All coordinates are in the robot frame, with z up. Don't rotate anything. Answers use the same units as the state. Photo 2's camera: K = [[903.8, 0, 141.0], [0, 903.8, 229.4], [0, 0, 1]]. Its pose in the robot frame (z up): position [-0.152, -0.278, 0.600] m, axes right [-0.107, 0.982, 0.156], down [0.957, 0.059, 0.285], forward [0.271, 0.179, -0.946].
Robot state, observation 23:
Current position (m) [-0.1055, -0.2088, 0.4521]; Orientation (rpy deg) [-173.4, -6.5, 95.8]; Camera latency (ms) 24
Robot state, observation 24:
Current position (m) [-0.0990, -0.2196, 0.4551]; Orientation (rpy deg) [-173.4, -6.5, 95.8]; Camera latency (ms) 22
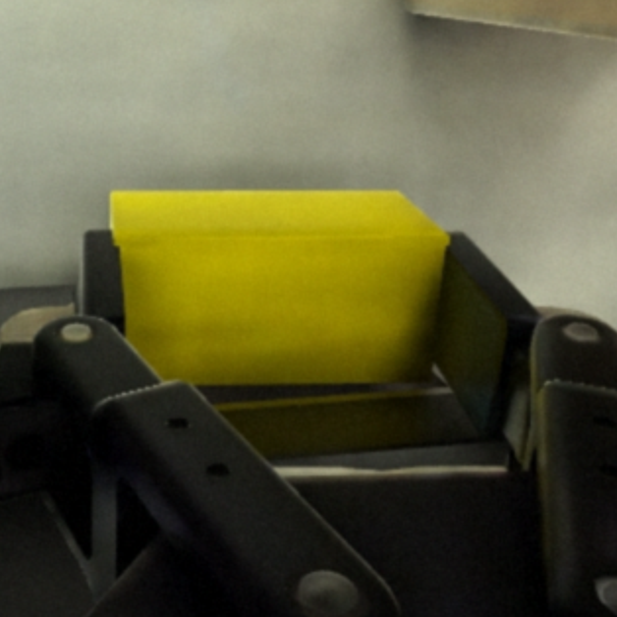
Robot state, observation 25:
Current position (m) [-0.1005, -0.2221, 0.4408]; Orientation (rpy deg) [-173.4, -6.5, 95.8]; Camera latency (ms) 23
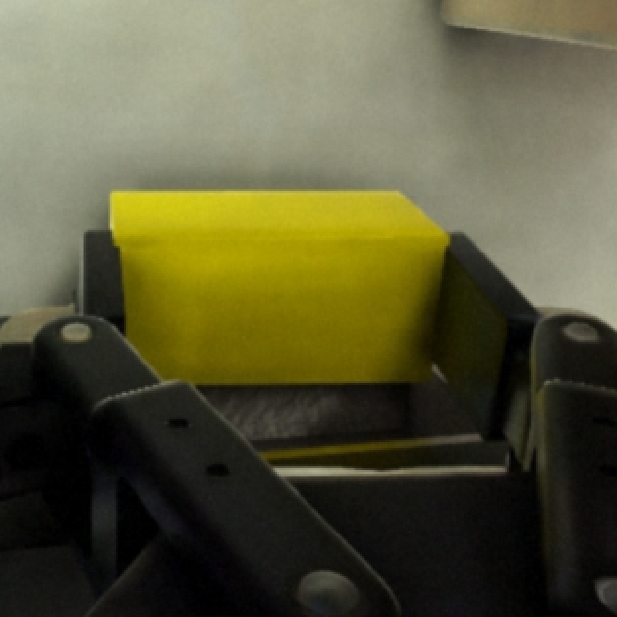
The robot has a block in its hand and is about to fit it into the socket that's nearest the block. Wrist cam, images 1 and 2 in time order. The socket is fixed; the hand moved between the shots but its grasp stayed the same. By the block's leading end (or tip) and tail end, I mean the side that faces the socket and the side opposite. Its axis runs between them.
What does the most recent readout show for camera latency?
23 ms
